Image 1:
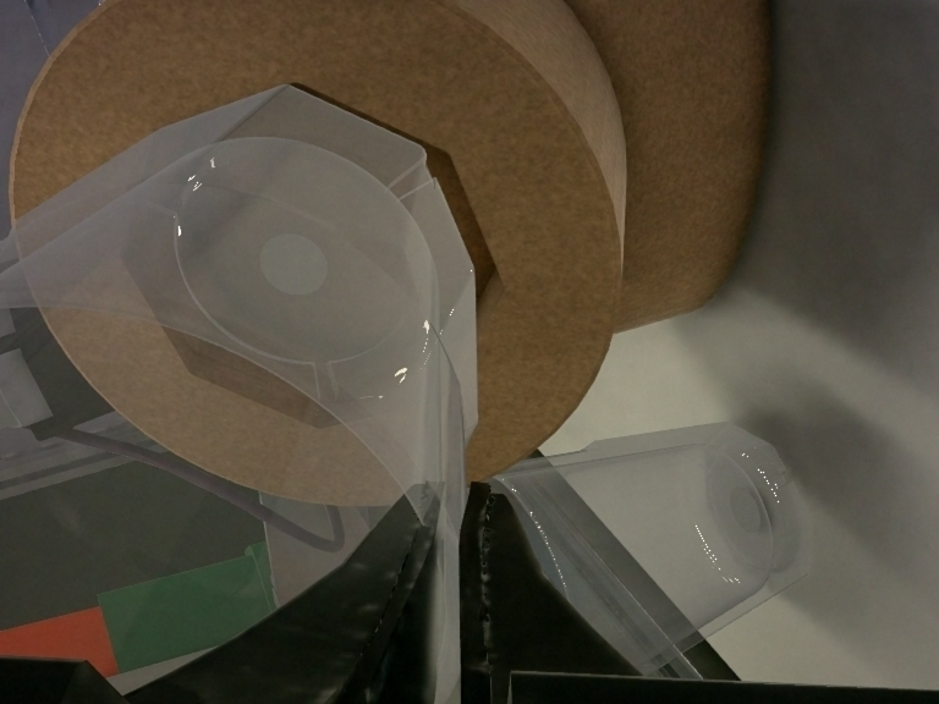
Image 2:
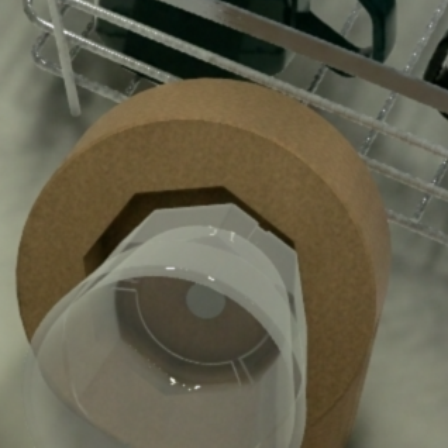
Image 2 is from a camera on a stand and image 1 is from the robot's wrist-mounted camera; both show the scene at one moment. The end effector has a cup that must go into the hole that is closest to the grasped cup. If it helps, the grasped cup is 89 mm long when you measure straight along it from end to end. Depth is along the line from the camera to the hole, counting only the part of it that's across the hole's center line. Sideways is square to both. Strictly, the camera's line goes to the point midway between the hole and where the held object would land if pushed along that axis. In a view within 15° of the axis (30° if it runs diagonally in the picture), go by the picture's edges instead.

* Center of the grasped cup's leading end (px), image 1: [298, 255]
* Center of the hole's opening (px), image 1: [308, 272]
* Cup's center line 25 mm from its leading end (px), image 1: [262, 323]
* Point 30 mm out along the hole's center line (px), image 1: [264, 358]
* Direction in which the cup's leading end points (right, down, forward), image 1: [0.11, -0.53, 0.84]
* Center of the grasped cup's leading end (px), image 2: [207, 296]
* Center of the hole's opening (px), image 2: [193, 292]
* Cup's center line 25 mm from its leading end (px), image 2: [195, 324]
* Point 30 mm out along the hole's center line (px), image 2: [177, 323]
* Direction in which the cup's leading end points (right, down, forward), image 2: [0.18, -0.29, 0.94]
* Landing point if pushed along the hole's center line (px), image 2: [208, 293]
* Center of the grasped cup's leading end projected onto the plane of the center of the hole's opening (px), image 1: [301, 249]

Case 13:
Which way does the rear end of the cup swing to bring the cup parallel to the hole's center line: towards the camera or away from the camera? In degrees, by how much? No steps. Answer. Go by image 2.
1 degree towards

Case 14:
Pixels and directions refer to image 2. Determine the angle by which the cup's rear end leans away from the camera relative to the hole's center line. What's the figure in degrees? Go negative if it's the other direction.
+1

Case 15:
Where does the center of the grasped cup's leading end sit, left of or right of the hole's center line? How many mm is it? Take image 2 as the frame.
4.6 mm right

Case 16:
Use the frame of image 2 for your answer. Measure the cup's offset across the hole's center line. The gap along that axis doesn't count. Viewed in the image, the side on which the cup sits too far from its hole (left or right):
Right

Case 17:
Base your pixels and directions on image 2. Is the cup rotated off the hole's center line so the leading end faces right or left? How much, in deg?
1 degree left

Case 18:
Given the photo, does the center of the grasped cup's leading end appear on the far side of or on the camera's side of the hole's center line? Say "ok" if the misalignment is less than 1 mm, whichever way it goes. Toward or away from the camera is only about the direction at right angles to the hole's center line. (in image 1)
Camera's side

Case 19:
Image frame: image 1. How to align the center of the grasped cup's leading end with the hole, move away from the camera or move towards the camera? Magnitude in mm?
3.9 mm away
